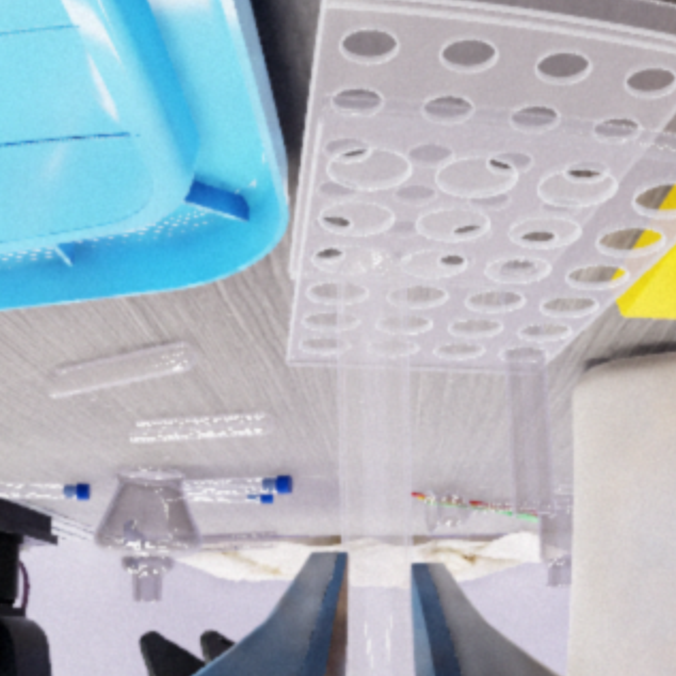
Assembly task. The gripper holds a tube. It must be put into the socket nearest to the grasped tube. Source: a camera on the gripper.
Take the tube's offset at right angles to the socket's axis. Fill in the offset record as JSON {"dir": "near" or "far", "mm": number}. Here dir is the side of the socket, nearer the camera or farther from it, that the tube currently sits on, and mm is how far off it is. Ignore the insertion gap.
{"dir": "far", "mm": 1.7}
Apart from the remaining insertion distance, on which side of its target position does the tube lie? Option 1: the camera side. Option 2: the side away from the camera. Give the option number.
2
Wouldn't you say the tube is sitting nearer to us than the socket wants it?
No
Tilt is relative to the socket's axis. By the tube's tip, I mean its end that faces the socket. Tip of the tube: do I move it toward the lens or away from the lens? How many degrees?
Away from the lens, 15°
